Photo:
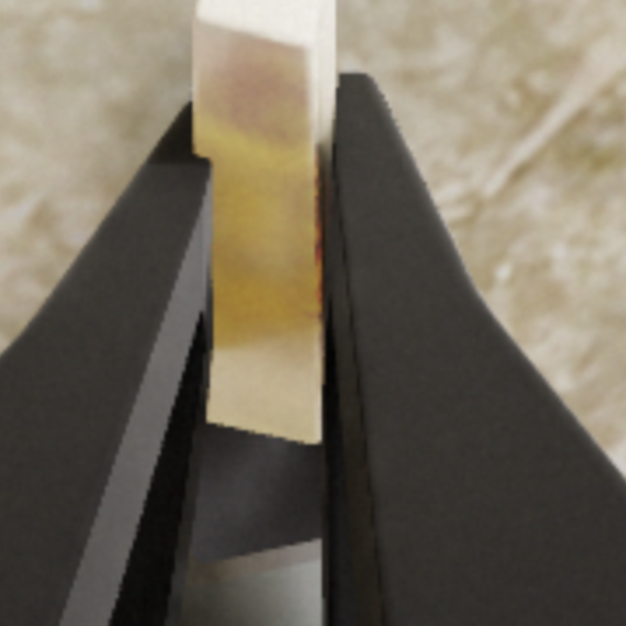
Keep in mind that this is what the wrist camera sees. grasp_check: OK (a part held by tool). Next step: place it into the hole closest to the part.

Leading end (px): [270, 380]
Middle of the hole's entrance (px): [267, 469]
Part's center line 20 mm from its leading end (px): [270, 226]
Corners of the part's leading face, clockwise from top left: [224, 316], [343, 337], [321, 451], [193, 427]
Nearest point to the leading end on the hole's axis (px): [267, 426]
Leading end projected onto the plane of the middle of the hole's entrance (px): [270, 423]

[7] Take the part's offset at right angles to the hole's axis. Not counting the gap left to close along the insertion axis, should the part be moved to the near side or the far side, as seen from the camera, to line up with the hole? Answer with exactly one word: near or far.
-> near

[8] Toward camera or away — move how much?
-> 4 mm toward the camera.

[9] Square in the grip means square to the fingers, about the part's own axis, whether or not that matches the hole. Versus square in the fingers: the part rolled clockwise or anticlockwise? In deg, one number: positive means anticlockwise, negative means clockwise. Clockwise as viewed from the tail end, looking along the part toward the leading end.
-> -10

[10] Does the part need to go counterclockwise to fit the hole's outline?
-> Yes

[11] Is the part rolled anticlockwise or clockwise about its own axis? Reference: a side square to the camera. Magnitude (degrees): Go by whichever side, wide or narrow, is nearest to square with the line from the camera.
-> 14° clockwise

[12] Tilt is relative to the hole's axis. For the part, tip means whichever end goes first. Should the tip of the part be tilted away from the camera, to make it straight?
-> No

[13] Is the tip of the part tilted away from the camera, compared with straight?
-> Yes
